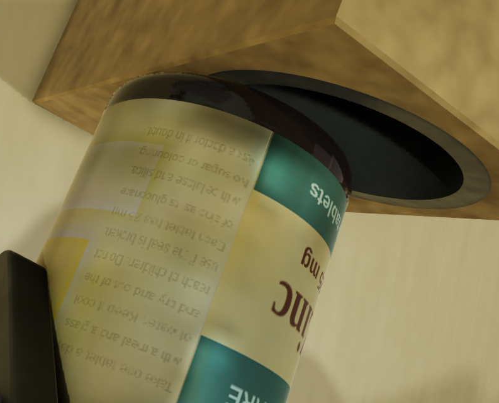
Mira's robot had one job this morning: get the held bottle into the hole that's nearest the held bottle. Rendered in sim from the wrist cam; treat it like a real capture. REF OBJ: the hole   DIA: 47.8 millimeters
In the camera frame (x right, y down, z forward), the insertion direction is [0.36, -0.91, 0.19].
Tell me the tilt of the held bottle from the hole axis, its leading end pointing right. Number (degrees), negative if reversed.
-1
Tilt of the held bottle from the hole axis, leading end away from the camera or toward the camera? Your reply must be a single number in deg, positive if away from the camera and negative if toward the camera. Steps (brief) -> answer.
If it were straight, the held bottle would be seen about 73° from end-on
It's seen about 65° from end-on
Its rear end leans 73 - 65 = 8° toward the camera, so its leading end points away from the camera
So: 8
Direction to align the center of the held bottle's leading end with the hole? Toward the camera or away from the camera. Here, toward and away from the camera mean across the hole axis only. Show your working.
Leading end at (232, 138), hole at (332, 147)
Gap along the axis ≈ 5.5 mm
Pushed straight in, it lands at (242, 112)
Its miss has a component of 2.6 px toward the camera
Scale that way ≈ 1.74 px/mm
Offset = 2.6 / 1.74 = 1.5 mm
So: Away
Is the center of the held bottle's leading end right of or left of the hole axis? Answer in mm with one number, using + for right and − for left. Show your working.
Leading end at (232, 138), hole at (332, 147)
Gap along the axis ≈ 5.5 mm
Pushed straight in, it lands at (242, 112)
Its miss has a component of 96.4 px left
Scale that way ≈ 5.36 px/mm
Offset = 96.4 / 5.36 = 18.0 mm
So: -18.0
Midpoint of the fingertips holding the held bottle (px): (115, 345)
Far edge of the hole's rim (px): (313, 178)
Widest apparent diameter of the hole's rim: 263 px
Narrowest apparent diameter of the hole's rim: 85 px
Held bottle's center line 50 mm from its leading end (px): (133, 399)
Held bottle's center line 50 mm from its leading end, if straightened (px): (131, 398)
